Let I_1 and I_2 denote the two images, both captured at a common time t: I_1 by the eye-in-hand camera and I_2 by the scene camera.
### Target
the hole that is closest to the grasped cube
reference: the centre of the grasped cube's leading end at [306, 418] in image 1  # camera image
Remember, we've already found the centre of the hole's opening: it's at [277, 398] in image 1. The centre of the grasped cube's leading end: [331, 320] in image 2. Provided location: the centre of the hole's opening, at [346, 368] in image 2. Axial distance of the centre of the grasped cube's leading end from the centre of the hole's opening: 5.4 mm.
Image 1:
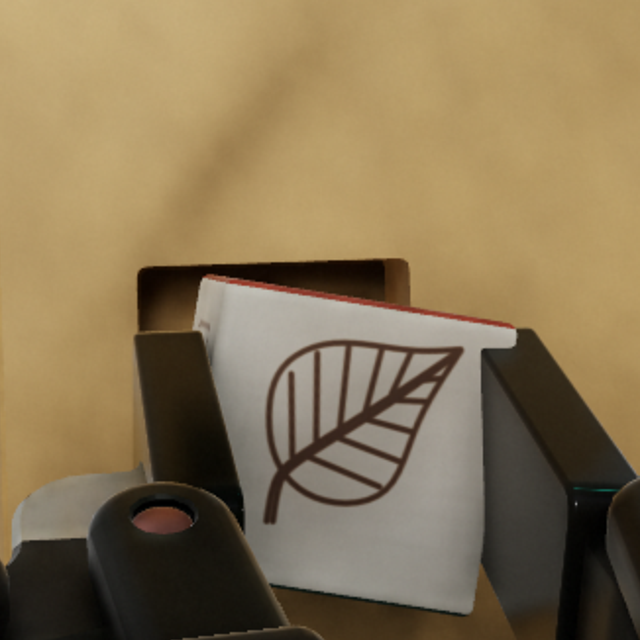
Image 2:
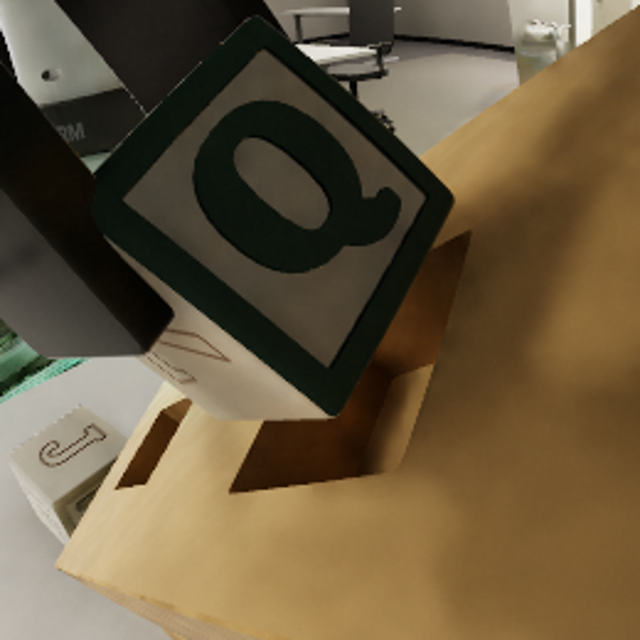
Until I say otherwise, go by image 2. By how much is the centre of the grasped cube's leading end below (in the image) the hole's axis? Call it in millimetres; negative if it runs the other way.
-3.4
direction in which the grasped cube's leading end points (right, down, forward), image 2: [0.77, 0.60, 0.23]
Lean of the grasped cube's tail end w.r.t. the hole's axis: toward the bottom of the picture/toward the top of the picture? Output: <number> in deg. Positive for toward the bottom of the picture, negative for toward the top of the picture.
-1
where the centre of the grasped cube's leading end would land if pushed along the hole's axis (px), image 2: [363, 347]
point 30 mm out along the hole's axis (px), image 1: [306, 424]
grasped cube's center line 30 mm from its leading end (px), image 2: [134, 156]
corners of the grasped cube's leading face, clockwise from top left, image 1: [200, 272], [451, 313], [411, 563], [159, 524]
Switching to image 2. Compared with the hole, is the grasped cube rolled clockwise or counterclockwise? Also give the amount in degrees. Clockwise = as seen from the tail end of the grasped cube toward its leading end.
clockwise, 11 degrees
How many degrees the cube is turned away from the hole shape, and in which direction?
11° clockwise
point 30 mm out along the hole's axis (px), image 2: [149, 213]
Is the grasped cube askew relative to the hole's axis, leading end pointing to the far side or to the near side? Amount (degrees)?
near side, 1 degree
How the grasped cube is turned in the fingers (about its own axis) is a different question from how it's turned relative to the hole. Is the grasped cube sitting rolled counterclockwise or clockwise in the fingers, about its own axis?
clockwise
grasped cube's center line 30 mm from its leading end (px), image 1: [349, 449]
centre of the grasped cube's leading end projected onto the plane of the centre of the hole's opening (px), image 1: [300, 413]
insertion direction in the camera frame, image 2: [0.78, 0.58, 0.24]
